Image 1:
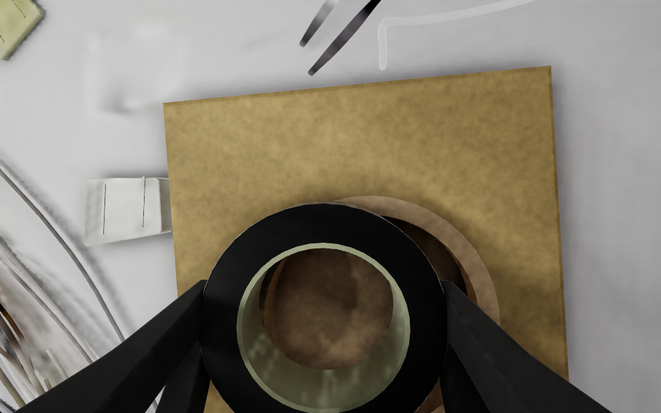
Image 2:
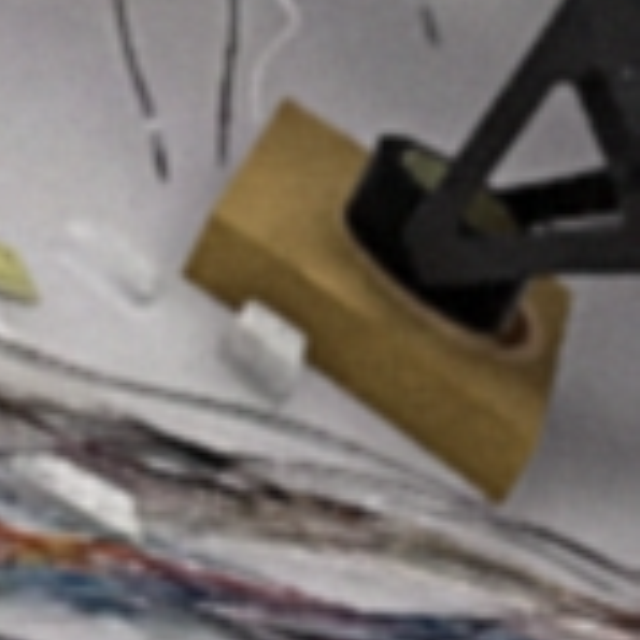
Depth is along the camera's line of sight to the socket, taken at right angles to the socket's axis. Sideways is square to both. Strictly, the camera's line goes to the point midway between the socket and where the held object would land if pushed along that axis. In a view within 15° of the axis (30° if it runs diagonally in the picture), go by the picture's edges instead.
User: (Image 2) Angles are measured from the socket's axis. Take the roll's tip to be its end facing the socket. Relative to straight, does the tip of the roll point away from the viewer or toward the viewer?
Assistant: toward

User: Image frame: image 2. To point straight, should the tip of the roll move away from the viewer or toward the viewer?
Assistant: away

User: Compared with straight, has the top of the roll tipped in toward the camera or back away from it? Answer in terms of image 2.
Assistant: It has tipped 5 degrees back away from the camera.

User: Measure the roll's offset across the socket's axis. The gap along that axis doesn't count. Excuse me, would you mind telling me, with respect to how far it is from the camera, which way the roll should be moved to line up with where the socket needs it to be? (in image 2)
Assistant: Farther from the camera

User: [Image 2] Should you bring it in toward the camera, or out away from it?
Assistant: Out away from it

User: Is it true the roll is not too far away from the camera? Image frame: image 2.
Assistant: Yes
